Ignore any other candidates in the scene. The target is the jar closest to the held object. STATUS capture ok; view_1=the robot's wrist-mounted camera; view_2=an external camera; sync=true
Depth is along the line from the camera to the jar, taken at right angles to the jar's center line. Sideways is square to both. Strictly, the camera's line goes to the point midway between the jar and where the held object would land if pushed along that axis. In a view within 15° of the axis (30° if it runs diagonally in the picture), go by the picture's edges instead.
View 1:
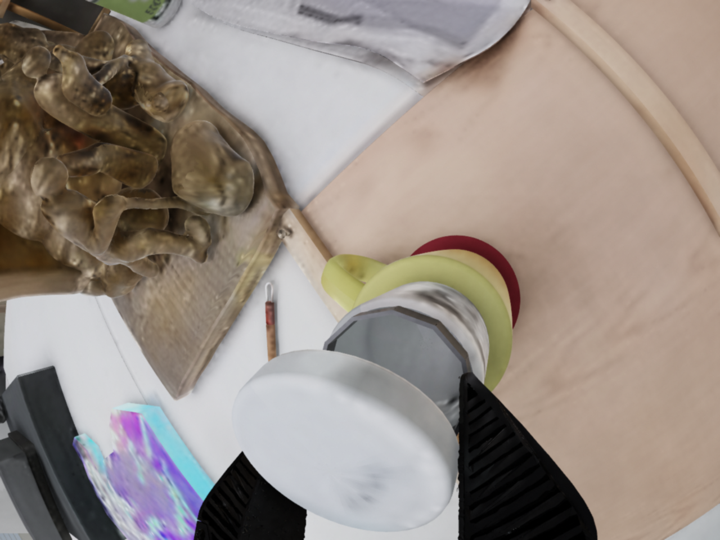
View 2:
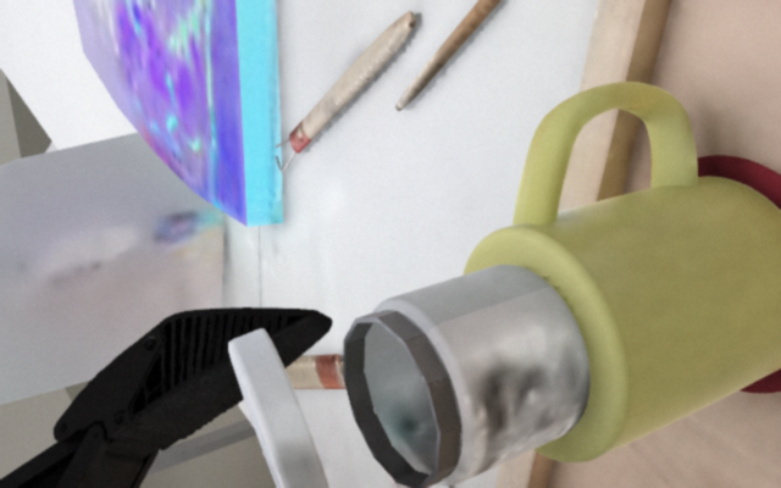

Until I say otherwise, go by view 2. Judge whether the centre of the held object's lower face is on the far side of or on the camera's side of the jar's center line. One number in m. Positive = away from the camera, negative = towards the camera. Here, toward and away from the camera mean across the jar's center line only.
0.0046
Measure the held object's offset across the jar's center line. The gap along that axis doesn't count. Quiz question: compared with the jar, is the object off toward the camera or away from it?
Away from it
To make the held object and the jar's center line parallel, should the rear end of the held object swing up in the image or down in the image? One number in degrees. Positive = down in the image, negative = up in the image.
-1.6
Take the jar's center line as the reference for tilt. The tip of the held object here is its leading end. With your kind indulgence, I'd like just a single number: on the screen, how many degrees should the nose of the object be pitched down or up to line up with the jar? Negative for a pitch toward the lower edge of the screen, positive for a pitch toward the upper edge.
-1.6°
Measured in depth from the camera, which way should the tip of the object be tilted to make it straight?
Away from the camera
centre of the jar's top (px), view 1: [389, 390]
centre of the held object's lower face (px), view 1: [346, 442]
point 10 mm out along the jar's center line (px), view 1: [378, 403]
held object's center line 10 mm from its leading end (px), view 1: [331, 469]
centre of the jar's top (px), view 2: [387, 402]
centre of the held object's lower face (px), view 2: [298, 426]
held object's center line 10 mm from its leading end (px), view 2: [265, 440]
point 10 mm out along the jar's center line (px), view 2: [358, 414]
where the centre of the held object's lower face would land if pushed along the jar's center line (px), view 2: [377, 396]
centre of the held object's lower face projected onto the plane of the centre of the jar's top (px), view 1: [380, 401]
